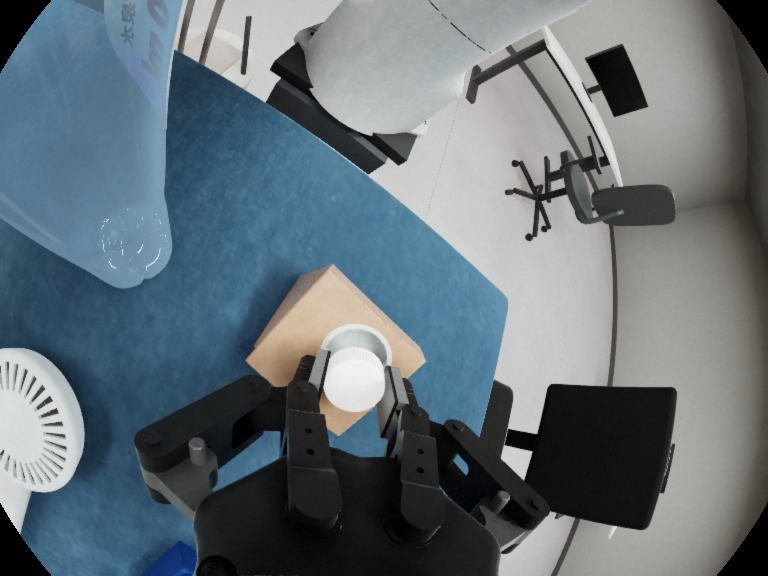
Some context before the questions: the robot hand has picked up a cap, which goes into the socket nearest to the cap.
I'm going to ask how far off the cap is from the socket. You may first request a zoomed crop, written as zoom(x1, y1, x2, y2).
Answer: zoom(260, 270, 390, 400)
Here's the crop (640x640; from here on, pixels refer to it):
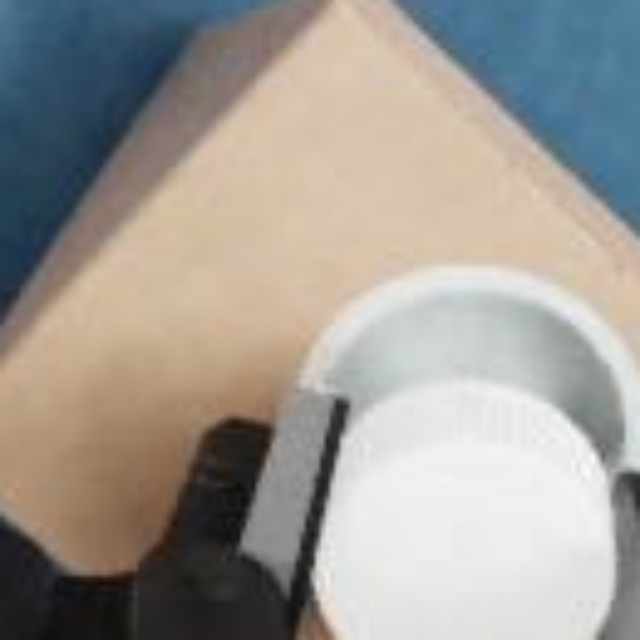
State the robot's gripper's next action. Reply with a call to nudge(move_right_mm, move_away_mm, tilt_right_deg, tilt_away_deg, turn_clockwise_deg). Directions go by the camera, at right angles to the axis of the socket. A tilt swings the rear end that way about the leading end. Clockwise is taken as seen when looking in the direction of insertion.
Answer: nudge(0.0, -1.7, -1, 1, 0)
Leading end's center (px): (464, 513)
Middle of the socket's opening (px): (470, 434)
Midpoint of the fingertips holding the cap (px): (463, 536)
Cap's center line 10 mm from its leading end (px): (464, 556)
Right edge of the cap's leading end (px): (609, 521)
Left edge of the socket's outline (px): (316, 420)
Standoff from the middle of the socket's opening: 17.0 mm
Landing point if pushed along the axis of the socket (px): (469, 447)
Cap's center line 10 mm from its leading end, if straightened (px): (461, 557)
